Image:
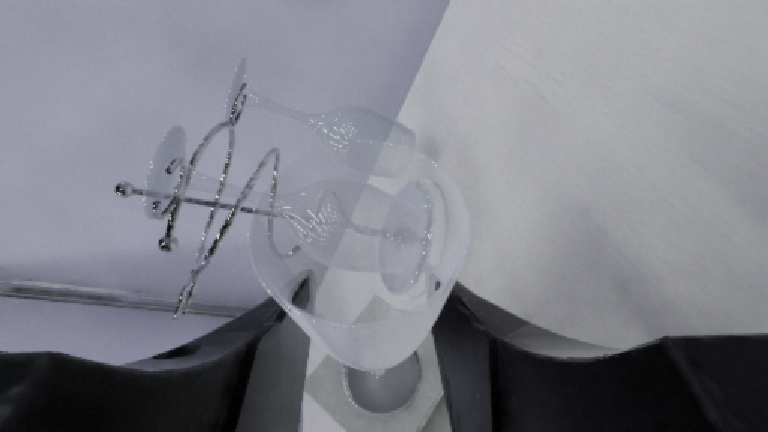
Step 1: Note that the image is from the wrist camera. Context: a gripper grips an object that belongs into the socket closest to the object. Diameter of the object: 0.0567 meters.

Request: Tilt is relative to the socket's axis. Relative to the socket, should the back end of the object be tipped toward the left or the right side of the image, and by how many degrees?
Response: Toward the left side, 5 degrees

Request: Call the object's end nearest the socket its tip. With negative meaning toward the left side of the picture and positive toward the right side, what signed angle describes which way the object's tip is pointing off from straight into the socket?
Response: -5°

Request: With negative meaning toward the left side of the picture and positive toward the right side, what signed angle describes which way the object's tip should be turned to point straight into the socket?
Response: +5°

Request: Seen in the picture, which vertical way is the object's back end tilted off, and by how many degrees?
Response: Down, 2°

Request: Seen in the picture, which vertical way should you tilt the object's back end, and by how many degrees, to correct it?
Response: Up, 2°

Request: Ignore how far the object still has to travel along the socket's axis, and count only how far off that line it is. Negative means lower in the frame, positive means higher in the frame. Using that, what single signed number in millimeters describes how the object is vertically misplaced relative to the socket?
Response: -3.7 mm
